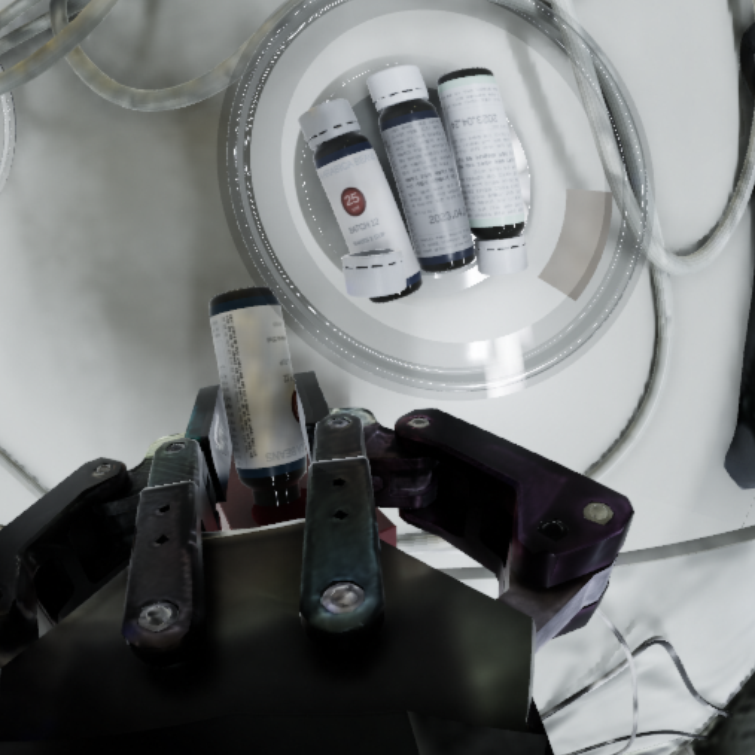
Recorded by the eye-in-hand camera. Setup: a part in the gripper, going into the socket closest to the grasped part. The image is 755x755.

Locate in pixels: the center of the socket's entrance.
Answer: (286, 507)
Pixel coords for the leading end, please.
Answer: (277, 498)
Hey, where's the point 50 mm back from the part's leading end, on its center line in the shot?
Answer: (252, 353)
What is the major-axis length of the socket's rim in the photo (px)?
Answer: 71 px
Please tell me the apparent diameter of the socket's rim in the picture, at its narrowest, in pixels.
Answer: 42 px
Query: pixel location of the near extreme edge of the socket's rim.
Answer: (290, 529)
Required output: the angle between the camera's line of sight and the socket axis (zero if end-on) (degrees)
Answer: 54°
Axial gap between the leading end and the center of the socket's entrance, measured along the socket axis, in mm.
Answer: 5 mm
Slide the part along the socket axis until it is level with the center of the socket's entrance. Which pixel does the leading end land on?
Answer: (279, 509)
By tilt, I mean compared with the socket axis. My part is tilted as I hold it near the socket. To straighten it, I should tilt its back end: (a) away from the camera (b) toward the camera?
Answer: b
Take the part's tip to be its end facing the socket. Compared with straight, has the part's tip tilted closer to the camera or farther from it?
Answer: Closer to the camera.
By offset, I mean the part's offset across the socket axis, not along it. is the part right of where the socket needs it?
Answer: no
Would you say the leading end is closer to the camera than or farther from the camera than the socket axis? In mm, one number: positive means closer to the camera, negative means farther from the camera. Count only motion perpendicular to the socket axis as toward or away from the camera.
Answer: 0
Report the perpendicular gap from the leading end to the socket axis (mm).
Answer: 3 mm
